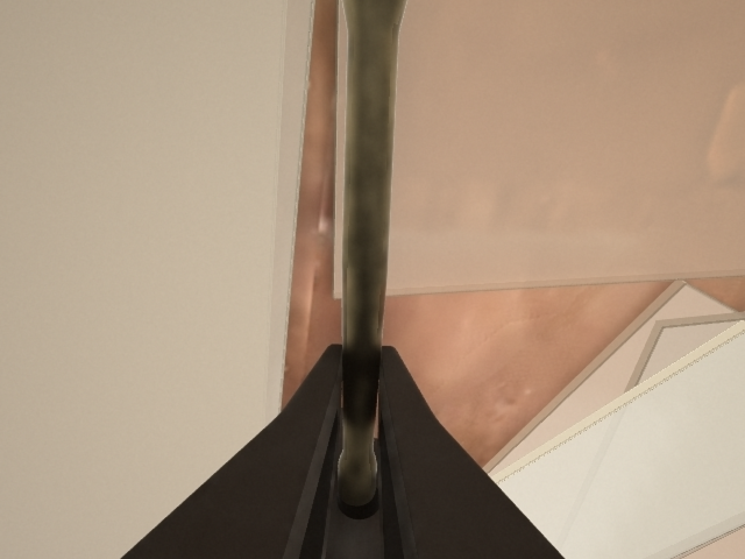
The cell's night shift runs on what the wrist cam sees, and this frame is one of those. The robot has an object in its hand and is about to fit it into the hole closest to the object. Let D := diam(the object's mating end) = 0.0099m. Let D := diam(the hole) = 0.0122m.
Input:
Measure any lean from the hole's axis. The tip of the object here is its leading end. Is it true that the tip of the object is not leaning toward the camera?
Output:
No

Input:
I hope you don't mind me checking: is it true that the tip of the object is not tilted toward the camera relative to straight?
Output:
No

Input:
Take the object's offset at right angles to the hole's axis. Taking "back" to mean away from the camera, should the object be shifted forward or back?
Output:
back

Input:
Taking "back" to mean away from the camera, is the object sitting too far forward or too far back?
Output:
too far forward

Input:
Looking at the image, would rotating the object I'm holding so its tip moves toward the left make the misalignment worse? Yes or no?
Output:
No

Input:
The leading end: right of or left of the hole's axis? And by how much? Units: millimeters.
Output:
left, 0.7 mm
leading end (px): [356, 491]
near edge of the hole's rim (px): [357, 519]
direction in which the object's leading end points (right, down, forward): [-0.04, 0.93, 0.37]
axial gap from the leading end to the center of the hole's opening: 5.0 mm
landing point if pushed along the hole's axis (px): [355, 503]
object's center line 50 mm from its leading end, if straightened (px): [369, 339]
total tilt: 7°
